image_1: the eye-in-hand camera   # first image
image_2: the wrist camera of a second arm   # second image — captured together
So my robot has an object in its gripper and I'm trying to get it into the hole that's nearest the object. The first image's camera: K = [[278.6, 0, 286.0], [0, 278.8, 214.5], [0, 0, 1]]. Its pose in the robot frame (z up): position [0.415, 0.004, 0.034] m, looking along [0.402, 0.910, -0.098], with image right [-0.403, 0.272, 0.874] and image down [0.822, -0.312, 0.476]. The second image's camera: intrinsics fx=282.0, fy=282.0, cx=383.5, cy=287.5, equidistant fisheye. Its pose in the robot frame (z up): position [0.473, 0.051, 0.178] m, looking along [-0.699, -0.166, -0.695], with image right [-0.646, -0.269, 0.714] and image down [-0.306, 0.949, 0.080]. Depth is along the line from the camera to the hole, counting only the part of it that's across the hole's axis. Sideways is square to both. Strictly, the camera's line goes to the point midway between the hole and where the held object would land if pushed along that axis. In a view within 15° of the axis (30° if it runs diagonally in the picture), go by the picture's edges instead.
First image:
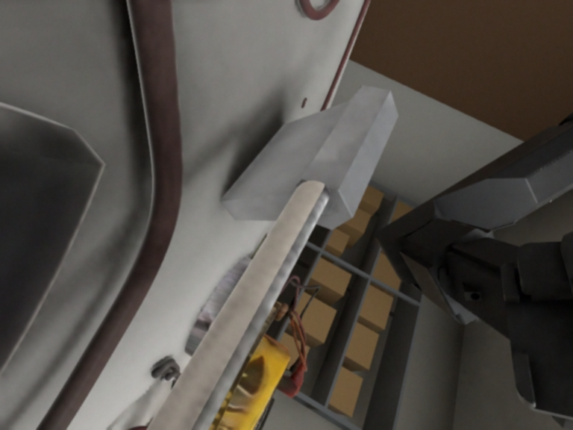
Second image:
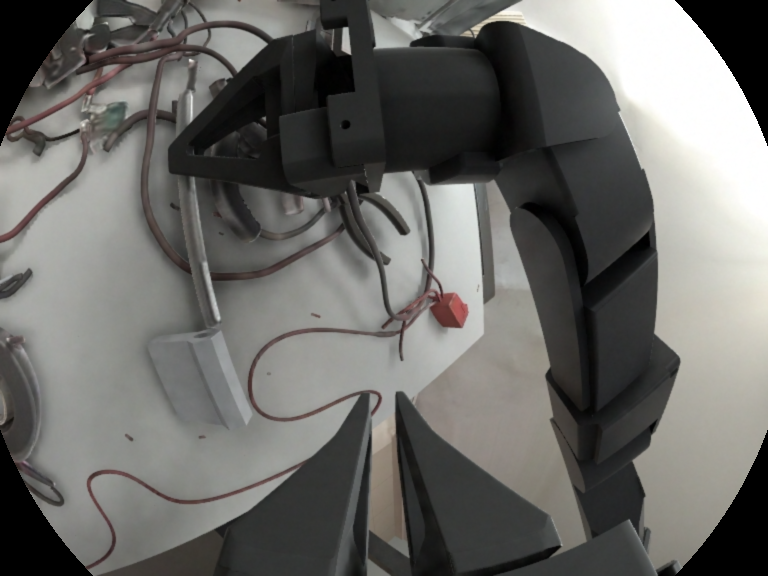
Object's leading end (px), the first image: (314, 187)
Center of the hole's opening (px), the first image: (317, 206)
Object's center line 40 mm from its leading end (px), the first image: (229, 334)
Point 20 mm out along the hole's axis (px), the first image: (285, 263)
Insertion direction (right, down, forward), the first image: [0.45, -0.72, 0.53]
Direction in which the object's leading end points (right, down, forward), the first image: [0.44, -0.72, 0.54]
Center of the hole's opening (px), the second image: (203, 335)
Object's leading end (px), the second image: (214, 327)
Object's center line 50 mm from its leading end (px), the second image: (192, 231)
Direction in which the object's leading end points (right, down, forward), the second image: [0.12, 0.96, 0.25]
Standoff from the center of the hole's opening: 0.7 mm
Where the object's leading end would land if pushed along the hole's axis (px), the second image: (214, 329)
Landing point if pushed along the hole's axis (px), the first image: (315, 185)
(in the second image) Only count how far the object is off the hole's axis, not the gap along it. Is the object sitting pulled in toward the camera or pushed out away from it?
Pushed out away from the camera, 3.8 mm.
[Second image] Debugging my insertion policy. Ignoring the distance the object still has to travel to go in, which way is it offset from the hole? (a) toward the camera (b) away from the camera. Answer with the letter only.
b
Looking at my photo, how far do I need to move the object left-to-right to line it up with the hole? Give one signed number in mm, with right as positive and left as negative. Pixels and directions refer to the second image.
-7.1 mm
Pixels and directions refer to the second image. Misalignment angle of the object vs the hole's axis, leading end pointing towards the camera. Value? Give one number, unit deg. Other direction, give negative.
-1
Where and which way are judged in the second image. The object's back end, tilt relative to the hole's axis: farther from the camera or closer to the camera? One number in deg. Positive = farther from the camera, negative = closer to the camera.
-1
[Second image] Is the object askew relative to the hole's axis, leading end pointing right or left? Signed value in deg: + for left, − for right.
1
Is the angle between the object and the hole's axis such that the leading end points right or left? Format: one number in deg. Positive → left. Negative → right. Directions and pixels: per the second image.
1
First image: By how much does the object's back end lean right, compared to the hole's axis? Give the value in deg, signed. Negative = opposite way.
1
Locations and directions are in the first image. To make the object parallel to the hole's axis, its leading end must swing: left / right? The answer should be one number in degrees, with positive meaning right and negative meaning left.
1
